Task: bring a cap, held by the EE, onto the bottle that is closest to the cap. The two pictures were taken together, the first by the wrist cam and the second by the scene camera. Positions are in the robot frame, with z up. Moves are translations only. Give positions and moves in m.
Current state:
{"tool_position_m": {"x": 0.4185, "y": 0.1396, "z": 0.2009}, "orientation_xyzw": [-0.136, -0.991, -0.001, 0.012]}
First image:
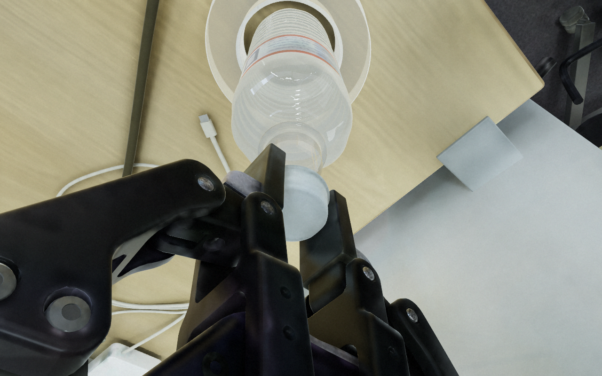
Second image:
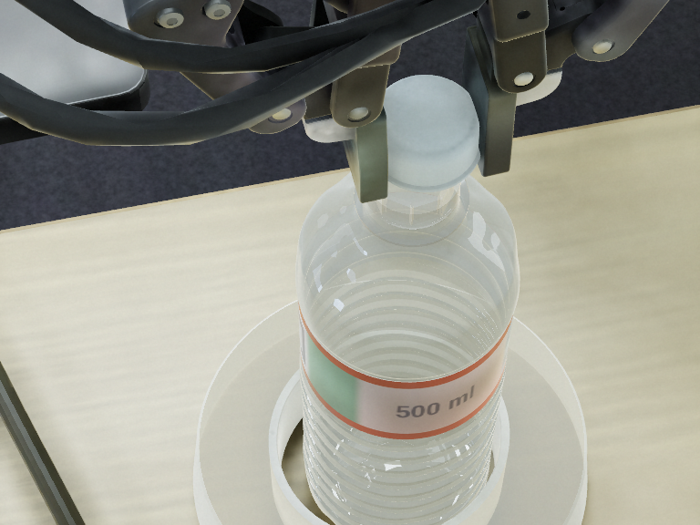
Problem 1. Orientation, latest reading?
[-0.136, -0.991, -0.001, 0.012]
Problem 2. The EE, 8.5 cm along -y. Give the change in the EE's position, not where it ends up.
{"x": 0.0000, "y": -0.0850, "z": 0.0000}
